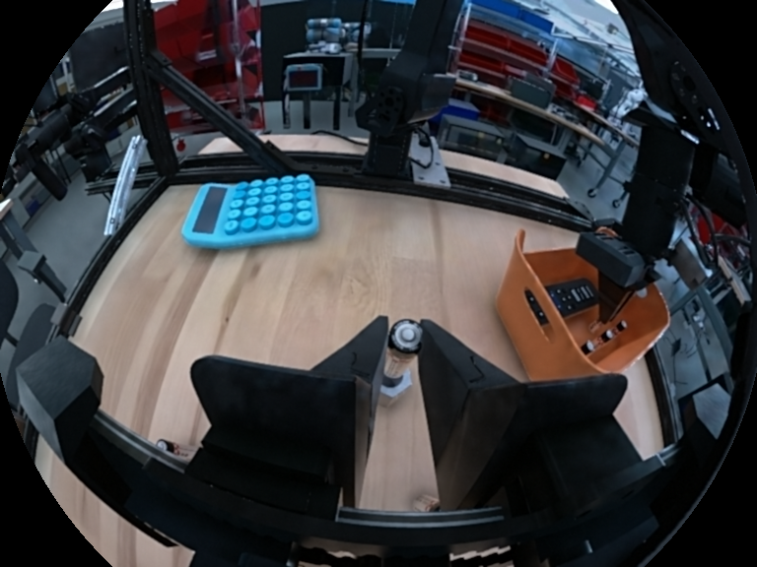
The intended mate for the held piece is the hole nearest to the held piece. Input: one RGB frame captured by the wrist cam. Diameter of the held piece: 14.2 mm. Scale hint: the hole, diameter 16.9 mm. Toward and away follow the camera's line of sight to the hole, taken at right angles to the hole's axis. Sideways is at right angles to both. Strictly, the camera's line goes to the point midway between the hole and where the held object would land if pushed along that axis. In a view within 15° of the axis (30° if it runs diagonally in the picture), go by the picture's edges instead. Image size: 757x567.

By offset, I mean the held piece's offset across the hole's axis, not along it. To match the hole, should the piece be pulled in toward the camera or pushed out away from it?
Pushed out
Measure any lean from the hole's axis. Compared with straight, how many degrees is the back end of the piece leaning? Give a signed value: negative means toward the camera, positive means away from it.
-7.0°
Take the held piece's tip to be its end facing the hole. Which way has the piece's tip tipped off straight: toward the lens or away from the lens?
Away from the lens, by 7.0°.
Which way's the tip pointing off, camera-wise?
Away from the camera.
